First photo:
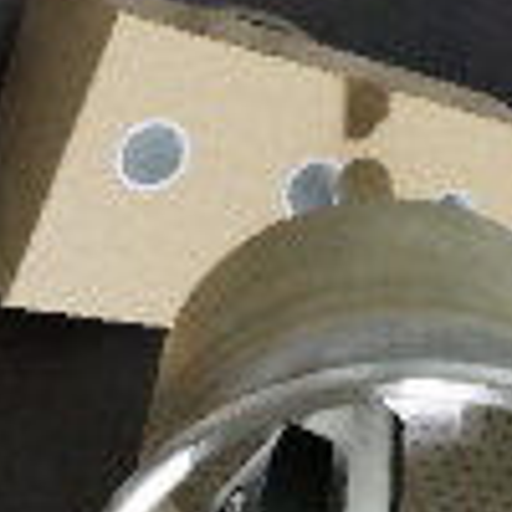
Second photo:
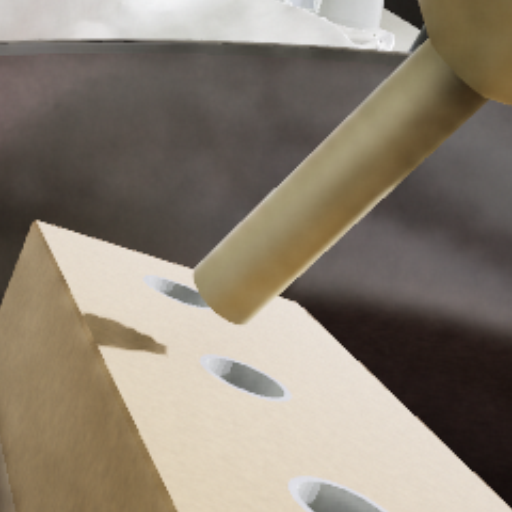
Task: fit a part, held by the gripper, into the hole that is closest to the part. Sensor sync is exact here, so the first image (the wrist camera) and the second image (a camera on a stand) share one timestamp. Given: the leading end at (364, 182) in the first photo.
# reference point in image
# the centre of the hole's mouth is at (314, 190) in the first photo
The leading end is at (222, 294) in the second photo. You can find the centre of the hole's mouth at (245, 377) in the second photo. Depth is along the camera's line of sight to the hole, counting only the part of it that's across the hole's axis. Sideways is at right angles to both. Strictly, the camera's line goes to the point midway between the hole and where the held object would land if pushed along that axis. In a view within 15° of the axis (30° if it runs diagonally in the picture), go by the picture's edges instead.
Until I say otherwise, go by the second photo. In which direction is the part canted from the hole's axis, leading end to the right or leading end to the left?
Left
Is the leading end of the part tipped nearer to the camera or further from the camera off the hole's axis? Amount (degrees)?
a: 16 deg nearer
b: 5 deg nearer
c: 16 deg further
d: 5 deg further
c
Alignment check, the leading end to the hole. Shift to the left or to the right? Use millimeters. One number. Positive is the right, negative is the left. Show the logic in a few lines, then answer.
Leading end at (222, 294), hole at (245, 377)
Gap along the axis ≈ 8.9 mm
Pushed straight in, it lands at (197, 355)
Its miss has a component of 52.8 px to the left
Scale that way ≈ 7.65 px/mm
Offset = 52.8 / 7.65 = 6.9 mm
=> 6.9
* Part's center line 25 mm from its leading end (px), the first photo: (370, 260)
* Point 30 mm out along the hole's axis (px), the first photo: (397, 264)
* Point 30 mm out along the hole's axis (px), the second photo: (333, 165)
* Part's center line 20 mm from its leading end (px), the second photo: (326, 194)
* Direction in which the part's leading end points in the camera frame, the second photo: [-0.64, 0.66, 0.39]
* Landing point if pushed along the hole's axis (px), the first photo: (341, 163)
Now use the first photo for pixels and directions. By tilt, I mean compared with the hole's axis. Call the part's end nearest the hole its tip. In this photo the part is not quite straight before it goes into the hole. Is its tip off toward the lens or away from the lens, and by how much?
Away from the lens, 17°
